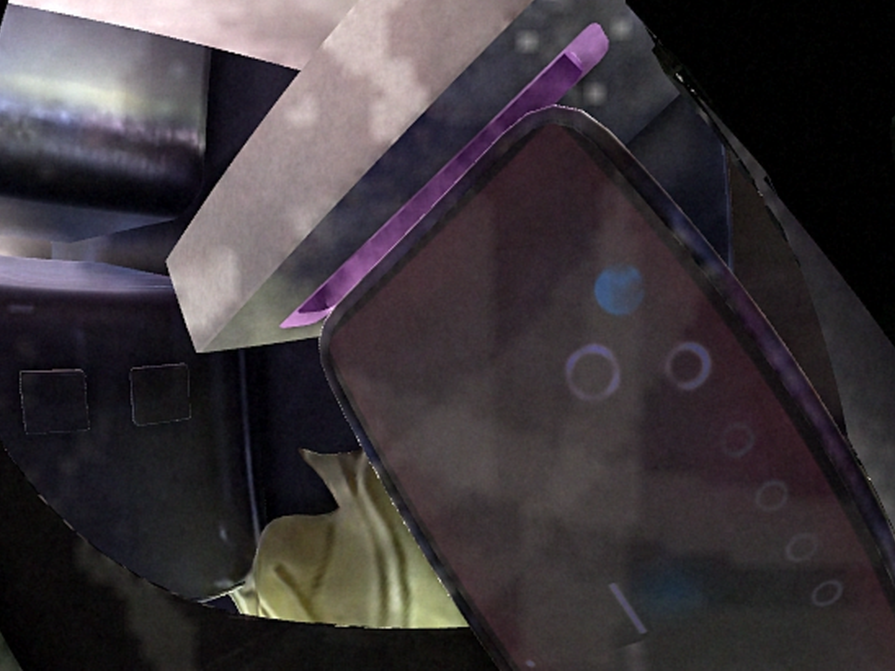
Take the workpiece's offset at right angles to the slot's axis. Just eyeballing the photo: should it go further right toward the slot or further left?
It should go further right.
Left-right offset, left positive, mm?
3 mm
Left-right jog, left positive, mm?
-3 mm
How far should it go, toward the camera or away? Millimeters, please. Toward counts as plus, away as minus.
+4 mm
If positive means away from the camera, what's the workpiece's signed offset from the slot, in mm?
+4 mm
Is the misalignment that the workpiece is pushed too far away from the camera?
Yes
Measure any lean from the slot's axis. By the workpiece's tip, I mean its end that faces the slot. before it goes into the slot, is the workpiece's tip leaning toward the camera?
no
